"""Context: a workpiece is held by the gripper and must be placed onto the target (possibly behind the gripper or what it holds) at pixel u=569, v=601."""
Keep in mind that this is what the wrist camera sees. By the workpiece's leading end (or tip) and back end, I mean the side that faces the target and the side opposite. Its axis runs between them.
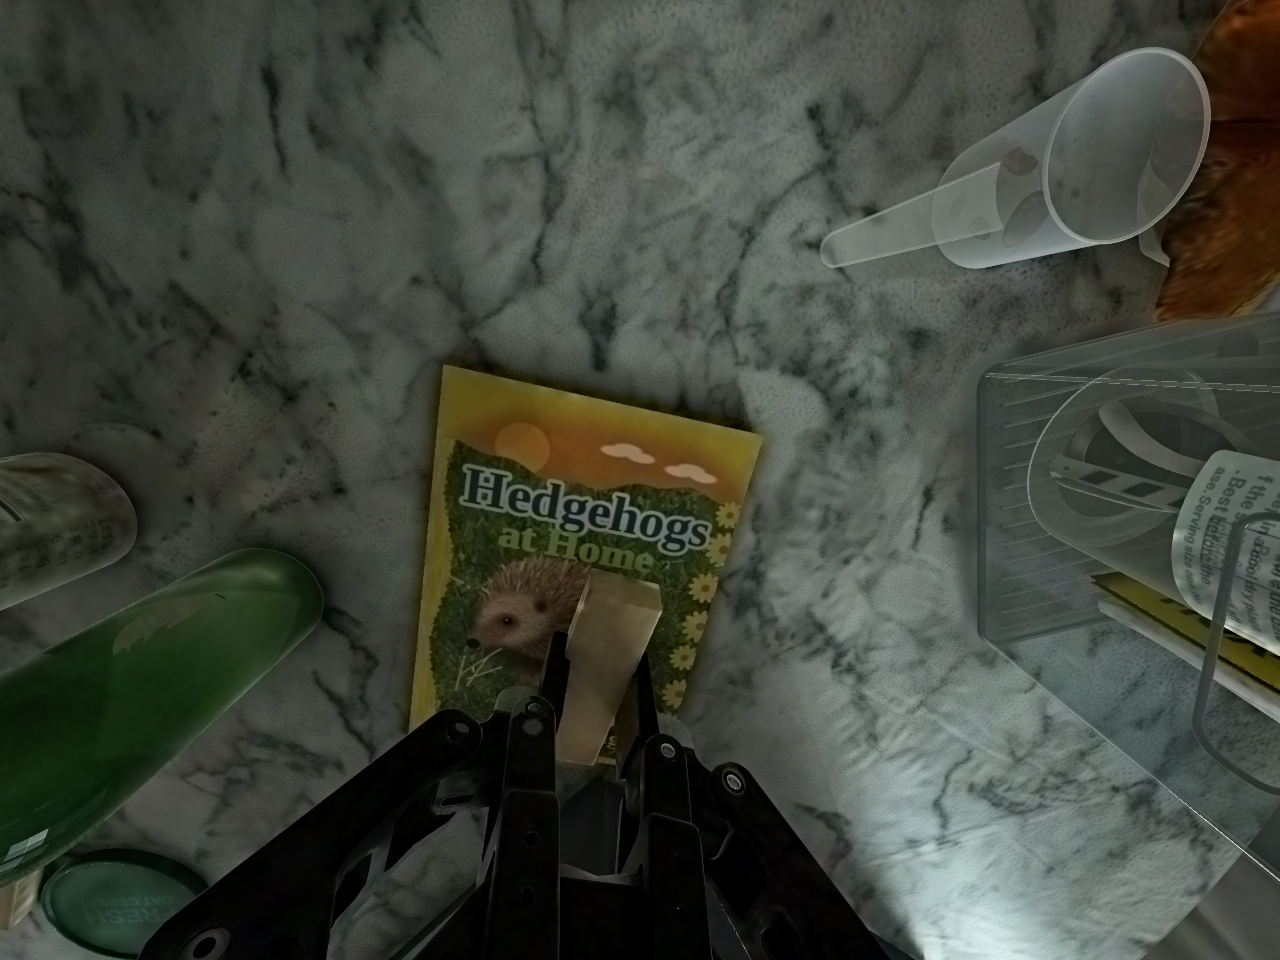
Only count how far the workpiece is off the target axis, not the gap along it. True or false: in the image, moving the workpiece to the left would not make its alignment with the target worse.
True
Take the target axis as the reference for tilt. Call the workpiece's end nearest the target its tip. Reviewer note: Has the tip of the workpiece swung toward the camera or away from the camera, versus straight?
The tip has swung 4° toward the camera.
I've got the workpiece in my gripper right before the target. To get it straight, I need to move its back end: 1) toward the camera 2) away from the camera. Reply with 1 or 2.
1
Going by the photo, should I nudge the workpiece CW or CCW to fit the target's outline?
Nudge it 7° CCW.
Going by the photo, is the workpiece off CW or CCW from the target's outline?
It's off 7° CW.
